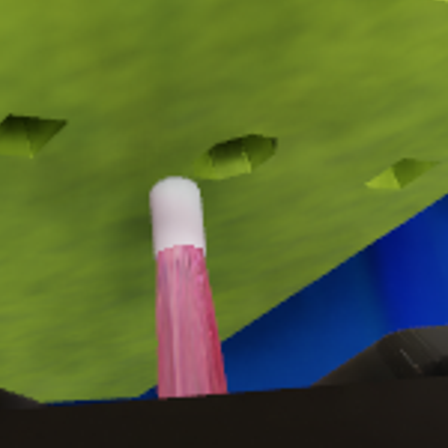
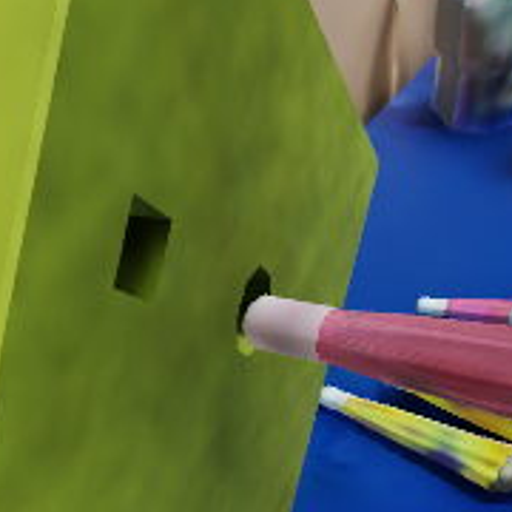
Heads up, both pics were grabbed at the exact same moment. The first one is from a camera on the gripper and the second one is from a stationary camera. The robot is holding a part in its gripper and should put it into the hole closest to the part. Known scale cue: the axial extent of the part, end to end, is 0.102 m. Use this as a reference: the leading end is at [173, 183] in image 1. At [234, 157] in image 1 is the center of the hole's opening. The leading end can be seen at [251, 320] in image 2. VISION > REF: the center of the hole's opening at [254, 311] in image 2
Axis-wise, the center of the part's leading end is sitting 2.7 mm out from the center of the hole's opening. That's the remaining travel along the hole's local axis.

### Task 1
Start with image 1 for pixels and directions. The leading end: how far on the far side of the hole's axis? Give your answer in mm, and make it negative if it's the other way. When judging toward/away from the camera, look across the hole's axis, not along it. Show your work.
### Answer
Image 1: leading end at [173, 183], hole at [234, 157]
Image 2: leading end at [251, 320], hole at [254, 311]
Let g be the gap along the axis, d the offset away from image 1's camera, and s the offset to the right in image 1
s ≈ -6.8 mm
In image 1 it looks 0.5 mm out along the axis: 0.91 g + 0.41 d + 0.01 s = 0.5
In image 2 it looks 0.8 mm across the axis (down is positive): 0.77 d - 0.64 s = 0.8
Solving: g = 2.7 mm, d = -4.6 mm
=> -4.6
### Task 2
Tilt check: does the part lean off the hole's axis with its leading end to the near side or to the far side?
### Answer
Far side
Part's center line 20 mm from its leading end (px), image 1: [190, 368]
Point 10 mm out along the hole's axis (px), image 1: [263, 242]
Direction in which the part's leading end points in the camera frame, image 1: [-0.06, -0.85, 0.52]
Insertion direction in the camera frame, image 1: [-0.26, -0.86, 0.44]
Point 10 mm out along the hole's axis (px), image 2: [348, 326]
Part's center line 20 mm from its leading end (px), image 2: [469, 364]
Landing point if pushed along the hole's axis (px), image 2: [225, 315]
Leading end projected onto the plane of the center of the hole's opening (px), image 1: [166, 160]
